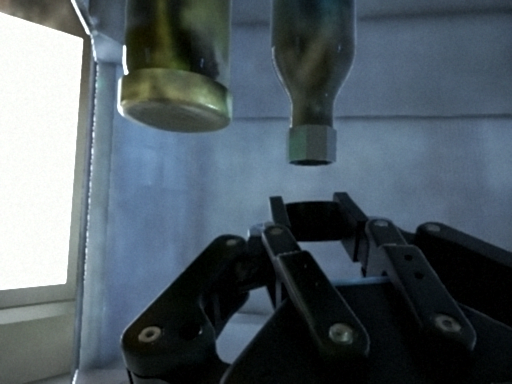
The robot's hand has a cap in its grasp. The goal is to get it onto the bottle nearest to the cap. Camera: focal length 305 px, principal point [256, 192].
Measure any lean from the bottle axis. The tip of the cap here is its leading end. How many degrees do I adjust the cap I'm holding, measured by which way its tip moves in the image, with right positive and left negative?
4°
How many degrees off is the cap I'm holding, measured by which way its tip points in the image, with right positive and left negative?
-4°
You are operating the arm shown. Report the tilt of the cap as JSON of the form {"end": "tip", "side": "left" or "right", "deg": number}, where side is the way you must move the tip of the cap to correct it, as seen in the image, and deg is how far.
{"end": "tip", "side": "right", "deg": 4}
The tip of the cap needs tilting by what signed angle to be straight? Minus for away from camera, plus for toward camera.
+4°
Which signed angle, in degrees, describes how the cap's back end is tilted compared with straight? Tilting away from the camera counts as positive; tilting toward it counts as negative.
-4°
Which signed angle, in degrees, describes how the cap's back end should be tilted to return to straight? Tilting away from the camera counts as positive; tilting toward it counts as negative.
+4°
